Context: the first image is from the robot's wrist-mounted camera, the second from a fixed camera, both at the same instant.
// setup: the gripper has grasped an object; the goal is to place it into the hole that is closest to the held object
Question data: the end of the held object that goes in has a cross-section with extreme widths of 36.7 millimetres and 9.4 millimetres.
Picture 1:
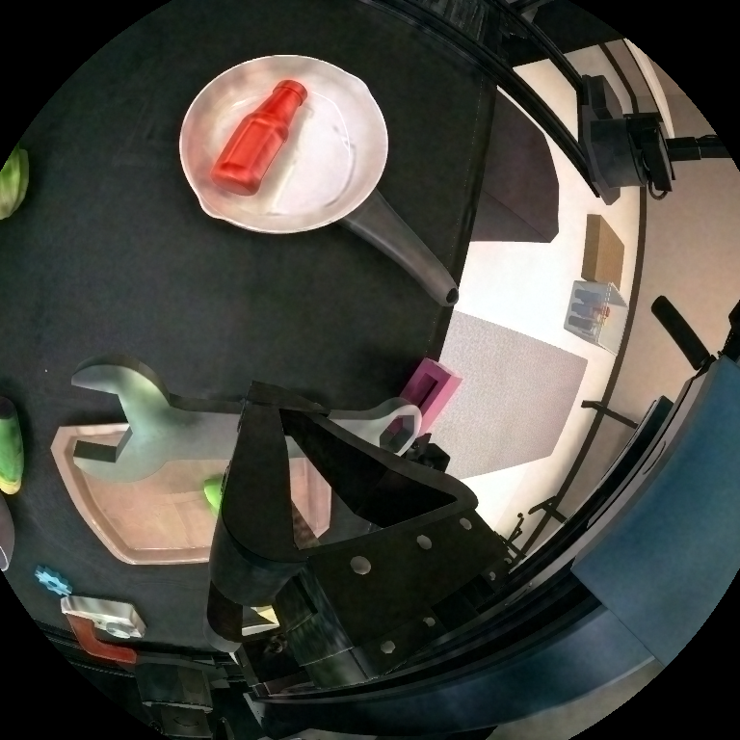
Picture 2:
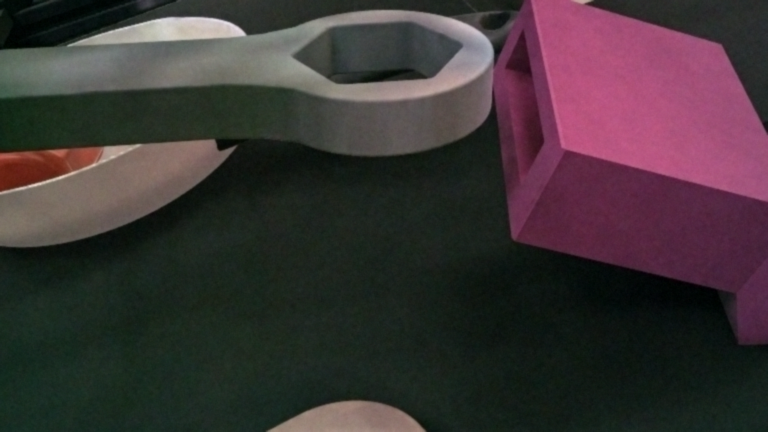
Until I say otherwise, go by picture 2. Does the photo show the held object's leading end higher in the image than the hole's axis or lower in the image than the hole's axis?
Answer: higher
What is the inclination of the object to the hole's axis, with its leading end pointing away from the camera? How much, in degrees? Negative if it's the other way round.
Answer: -2
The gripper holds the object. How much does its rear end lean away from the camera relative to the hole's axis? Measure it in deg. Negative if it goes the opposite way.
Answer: 2
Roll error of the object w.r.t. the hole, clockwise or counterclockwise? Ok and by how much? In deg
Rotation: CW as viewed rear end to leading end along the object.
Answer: 10° counterclockwise
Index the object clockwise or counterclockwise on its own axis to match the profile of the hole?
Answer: clockwise
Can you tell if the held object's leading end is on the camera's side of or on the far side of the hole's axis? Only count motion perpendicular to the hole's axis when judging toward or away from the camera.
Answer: camera's side
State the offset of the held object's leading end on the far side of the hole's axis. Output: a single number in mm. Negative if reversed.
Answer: -16.3
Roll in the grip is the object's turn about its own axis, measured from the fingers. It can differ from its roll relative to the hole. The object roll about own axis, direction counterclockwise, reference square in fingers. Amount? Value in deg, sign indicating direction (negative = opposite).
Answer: 10
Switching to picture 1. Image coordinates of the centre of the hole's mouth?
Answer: (415, 401)
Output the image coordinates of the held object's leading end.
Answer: (412, 430)
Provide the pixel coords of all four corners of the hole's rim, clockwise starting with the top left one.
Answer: (425, 372), (438, 381), (404, 429), (393, 420)
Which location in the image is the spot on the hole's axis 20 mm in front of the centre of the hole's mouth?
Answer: (403, 402)
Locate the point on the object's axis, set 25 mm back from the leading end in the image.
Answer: (383, 431)
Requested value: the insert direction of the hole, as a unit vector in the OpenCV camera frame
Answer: [0.46, 0.08, 0.88]
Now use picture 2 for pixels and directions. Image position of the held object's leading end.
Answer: (490, 69)
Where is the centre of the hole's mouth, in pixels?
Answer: (522, 101)
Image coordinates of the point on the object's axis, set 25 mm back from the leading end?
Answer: (338, 78)
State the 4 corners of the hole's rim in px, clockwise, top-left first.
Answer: (523, 27), (544, 141), (520, 185), (504, 68)
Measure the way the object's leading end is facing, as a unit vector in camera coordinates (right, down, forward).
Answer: [1.00, -0.07, 0.06]
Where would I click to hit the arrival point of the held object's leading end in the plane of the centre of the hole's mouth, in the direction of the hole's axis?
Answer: (556, 87)
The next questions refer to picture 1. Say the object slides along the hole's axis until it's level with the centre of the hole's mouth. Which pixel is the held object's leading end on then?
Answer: (418, 427)
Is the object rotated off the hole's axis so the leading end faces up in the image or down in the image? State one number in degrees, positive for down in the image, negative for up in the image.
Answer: 8
